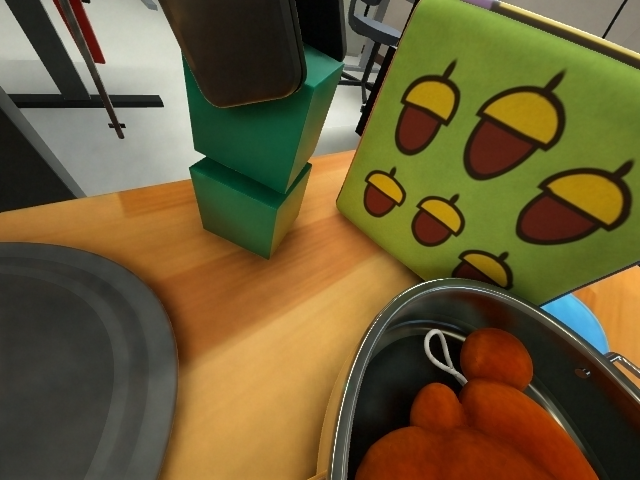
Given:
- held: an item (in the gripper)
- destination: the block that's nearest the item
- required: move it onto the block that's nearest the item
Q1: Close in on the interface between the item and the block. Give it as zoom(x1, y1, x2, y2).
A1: zoom(100, 40, 350, 290)
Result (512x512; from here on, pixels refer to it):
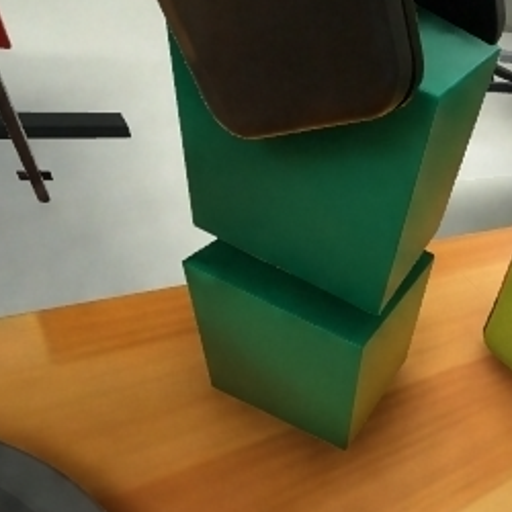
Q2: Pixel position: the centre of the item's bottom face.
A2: (333, 228)
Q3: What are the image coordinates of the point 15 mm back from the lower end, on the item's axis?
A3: (346, 135)
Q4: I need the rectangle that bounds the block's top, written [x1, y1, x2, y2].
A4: [178, 186, 437, 348]
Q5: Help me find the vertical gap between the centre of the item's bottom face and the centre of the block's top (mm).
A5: 3 mm
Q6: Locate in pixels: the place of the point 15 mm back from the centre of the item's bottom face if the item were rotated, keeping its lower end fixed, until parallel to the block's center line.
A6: (339, 132)
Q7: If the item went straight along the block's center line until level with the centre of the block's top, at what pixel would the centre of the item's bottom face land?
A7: (332, 242)
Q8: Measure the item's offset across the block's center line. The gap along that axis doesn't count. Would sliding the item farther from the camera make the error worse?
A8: Yes
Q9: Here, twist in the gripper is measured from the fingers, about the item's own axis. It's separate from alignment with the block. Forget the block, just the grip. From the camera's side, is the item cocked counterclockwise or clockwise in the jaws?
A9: counterclockwise
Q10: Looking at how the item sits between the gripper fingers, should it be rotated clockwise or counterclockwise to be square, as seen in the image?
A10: Clockwise
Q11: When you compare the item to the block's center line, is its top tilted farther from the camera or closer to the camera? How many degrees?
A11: closer, 1.2°
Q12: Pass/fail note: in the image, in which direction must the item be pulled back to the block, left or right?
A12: Left
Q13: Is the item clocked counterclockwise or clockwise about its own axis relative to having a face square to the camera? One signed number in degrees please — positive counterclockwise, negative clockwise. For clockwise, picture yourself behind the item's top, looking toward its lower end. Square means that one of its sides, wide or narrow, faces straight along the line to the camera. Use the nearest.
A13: -22.1
